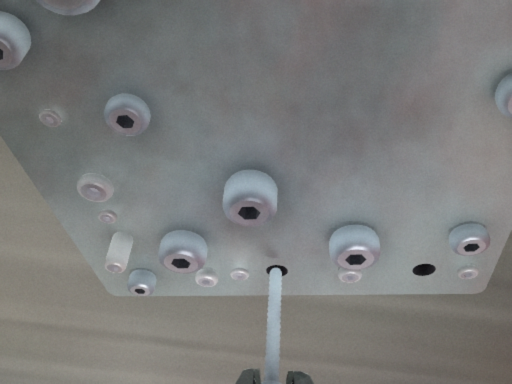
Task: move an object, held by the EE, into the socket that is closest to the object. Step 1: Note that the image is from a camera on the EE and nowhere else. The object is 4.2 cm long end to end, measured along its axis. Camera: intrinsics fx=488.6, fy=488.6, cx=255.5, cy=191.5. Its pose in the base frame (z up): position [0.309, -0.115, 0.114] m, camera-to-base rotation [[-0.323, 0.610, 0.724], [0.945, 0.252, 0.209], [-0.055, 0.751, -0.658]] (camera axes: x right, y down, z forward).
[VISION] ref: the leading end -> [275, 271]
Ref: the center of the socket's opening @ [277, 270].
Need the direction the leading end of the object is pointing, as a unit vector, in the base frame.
[0.29, 0.11, -0.95]
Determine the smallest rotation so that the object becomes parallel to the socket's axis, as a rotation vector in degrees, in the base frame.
[-6, 17, 0]
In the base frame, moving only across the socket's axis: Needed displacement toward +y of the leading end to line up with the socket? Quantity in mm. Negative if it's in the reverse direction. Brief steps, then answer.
Move to the right ≈ 0.3 mm, along [-0.34, 0.94, 0.00]
Move further from the camera ≈ 7.6 mm, along [0.94, 0.34, 0.00]
y: 0.3 × 0.94 + 7.6 × 0.34 = 2.9 mm
Answer: 2.9
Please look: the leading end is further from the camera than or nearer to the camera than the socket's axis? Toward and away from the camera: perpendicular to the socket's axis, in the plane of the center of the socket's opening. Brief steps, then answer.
Leading end at [275, 271], socket at [277, 270]
Gap along the axis ≈ 5.0 mm
Pushed straight in, it lands at [276, 255]
Its miss has a component of 15.1 px nearer to the camera
Scale that way ≈ 1.97 px/mm
Offset = 15.1 / 1.97 = 7.7 mm
Answer: nearer
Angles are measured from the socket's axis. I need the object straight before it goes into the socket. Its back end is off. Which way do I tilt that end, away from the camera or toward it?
Away from the camera.
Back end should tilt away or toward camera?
away
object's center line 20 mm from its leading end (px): [273, 328]
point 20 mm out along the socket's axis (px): [274, 337]
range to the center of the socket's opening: 14.1 cm
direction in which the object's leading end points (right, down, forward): [0.06, -0.51, 0.86]
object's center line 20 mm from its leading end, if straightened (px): [273, 343]
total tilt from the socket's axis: 18°
